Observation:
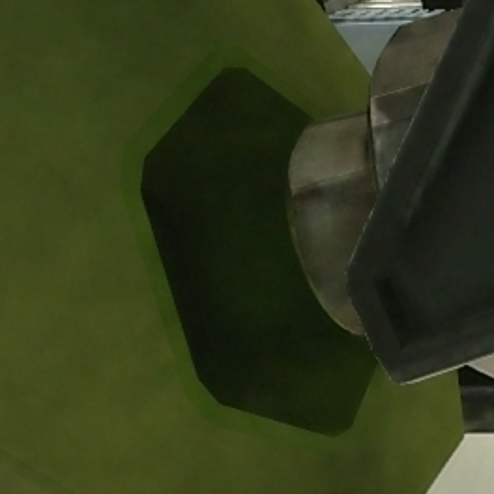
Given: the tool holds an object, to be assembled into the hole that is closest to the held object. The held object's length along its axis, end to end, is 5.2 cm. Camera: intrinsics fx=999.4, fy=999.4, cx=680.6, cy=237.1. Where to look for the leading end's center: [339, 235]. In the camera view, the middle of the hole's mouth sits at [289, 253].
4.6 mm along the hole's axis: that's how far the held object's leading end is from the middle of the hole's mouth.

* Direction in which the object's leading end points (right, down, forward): [-0.96, 0.25, 0.10]
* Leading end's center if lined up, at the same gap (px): [323, 244]
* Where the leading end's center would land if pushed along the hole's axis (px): [306, 244]
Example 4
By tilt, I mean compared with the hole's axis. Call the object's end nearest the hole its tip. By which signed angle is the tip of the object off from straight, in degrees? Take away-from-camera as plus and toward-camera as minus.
-8°
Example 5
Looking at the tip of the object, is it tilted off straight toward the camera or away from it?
Toward
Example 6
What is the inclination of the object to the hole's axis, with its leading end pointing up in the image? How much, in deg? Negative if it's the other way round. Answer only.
-1
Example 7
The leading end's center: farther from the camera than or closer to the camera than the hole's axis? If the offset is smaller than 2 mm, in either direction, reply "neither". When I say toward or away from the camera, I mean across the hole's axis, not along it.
Farther
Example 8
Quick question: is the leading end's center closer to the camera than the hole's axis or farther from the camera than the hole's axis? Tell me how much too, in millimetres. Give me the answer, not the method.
3.8 mm farther
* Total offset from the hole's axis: 3.8 mm
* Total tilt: 8°
